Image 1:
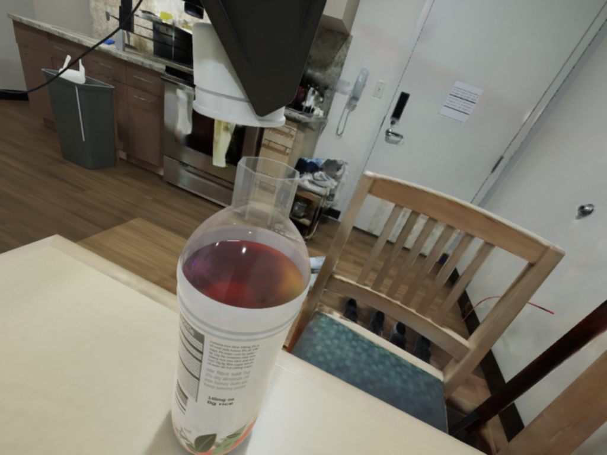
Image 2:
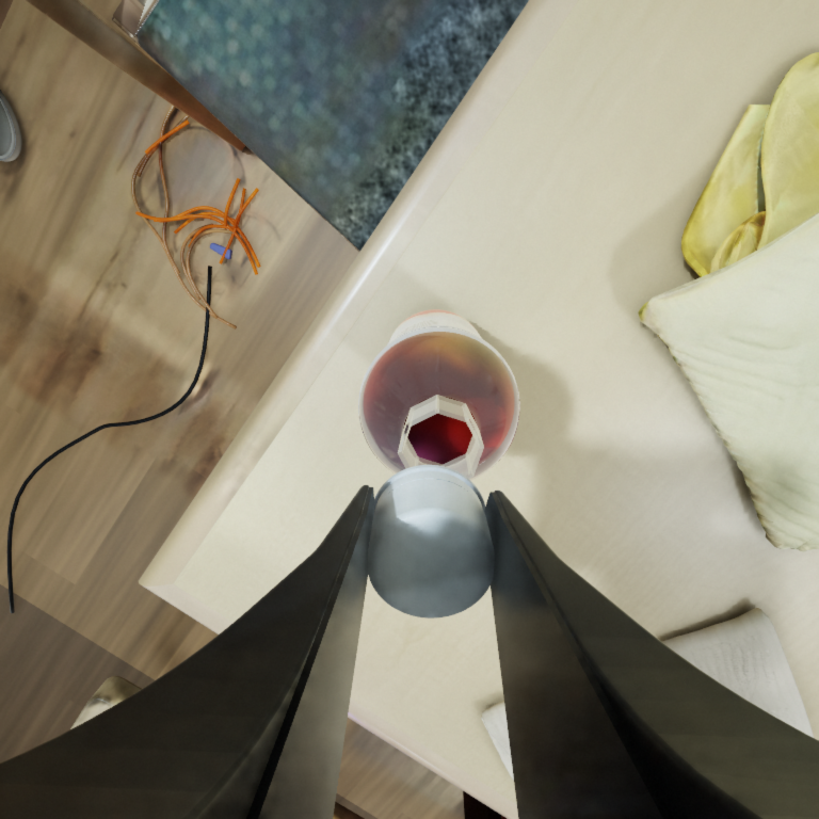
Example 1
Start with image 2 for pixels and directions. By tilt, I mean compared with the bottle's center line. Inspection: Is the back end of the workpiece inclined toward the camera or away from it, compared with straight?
The back end is inclined 6° away from the camera.

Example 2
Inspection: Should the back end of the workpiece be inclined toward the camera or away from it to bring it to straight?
The back end should be inclined 6° toward the camera.

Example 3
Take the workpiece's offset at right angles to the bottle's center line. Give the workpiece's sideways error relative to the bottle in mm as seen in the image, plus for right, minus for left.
-3.4 mm

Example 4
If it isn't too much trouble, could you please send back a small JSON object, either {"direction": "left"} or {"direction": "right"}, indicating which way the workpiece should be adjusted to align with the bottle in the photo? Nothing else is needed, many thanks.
{"direction": "right"}

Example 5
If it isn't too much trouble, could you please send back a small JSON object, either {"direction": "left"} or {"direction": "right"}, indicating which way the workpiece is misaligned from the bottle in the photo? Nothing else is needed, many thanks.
{"direction": "left"}

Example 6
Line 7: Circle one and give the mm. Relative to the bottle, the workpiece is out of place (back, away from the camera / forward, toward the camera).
Back, away from the camera, 14.1 mm

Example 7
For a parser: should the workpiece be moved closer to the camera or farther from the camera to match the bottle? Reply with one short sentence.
It should be moved closer to the camera.

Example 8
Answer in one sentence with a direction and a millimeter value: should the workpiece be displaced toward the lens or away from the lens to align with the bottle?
It should be displaced 14.1 mm toward the lens.
